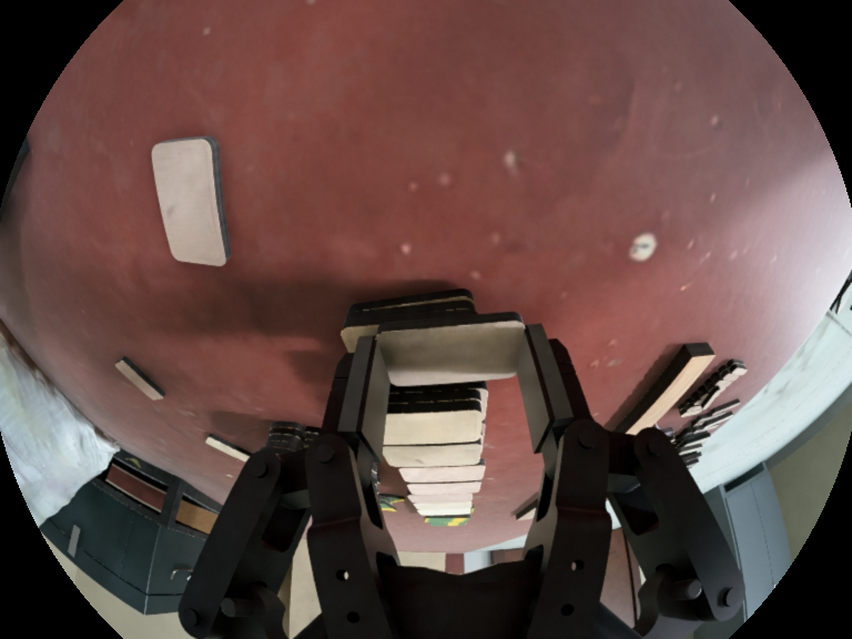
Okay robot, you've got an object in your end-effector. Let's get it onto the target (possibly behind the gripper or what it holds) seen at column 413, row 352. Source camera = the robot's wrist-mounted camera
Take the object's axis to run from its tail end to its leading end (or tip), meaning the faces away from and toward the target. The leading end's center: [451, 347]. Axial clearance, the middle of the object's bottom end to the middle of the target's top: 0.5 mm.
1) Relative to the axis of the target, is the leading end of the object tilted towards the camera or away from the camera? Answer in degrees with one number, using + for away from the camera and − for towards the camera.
1
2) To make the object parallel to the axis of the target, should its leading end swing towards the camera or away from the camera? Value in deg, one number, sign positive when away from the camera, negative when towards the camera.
-1
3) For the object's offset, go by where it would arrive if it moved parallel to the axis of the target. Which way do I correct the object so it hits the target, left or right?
left
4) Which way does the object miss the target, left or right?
right
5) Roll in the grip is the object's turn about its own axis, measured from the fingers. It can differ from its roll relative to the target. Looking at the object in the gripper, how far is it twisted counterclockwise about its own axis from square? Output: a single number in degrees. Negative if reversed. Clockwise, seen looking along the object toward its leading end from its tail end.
1
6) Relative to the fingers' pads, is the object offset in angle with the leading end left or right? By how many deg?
0 degrees
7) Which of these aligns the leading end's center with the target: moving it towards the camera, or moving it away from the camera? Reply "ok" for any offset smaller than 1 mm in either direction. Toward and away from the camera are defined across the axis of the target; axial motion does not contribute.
away
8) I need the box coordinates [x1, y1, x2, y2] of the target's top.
[336, 317, 481, 379]
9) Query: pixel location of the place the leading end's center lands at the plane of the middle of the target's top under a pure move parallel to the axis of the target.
[451, 346]
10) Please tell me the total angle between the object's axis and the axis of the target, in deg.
1 degree
